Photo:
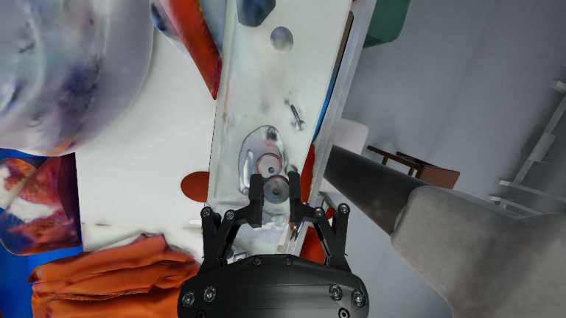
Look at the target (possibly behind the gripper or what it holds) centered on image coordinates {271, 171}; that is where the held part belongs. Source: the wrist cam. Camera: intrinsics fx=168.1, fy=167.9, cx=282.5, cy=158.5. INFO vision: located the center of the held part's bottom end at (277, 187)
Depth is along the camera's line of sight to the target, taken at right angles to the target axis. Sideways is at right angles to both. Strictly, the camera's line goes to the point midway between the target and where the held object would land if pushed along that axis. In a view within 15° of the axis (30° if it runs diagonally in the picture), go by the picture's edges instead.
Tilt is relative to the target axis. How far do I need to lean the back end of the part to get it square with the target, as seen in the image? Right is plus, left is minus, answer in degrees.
12°
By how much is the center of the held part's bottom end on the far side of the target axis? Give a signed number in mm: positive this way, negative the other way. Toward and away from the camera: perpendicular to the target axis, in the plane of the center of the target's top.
+2.1
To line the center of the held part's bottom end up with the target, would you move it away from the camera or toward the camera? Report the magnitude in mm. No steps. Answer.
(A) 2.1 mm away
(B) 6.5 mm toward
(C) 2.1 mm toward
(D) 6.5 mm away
C
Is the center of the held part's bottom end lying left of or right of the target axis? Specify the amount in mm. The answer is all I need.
Left, 1.0 mm
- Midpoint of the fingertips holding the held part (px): (275, 180)
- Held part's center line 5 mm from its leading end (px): (276, 189)
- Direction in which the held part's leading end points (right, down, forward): [0.03, -0.22, 0.97]
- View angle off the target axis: 23°
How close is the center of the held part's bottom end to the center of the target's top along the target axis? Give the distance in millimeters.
Hard to tell from this far: about 23 to 40 mm. A closer look would settle it.
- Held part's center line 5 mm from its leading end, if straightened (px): (278, 190)
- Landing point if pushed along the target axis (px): (271, 173)
